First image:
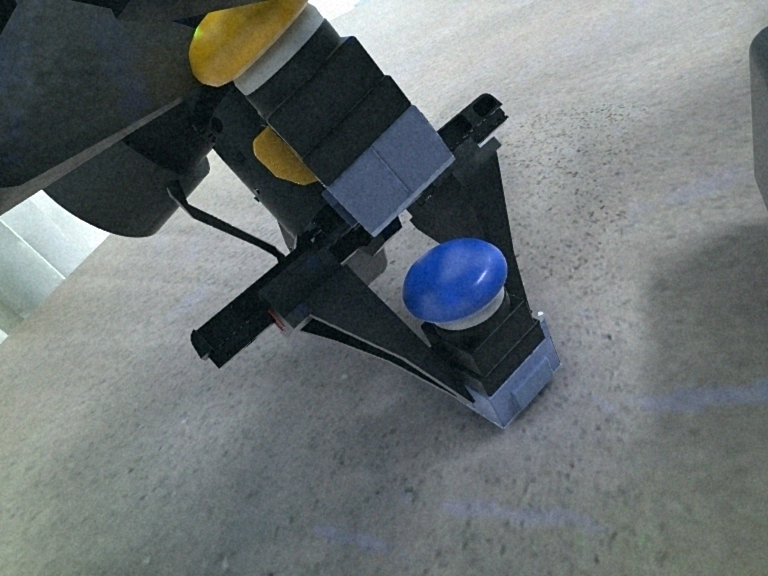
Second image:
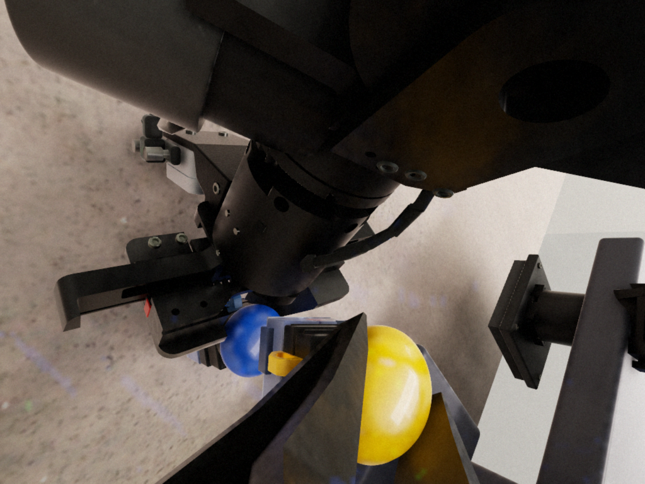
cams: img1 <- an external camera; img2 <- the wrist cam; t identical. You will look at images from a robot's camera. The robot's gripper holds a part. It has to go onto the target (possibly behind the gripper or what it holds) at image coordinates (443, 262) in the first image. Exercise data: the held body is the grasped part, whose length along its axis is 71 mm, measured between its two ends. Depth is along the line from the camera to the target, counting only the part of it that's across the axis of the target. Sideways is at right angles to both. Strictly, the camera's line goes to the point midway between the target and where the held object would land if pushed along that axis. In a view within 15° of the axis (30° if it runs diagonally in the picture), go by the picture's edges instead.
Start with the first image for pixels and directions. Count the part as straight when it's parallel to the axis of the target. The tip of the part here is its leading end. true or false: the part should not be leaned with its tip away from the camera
false
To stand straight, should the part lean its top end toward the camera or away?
toward
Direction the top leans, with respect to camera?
Away from the camera.
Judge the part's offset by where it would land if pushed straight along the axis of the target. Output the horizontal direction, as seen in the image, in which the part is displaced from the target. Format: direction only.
left
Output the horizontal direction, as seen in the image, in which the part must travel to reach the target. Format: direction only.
right
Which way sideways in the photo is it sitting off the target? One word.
left
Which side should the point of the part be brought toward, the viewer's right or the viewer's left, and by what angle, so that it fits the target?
The viewer's left, 12°
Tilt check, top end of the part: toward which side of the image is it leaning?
Left
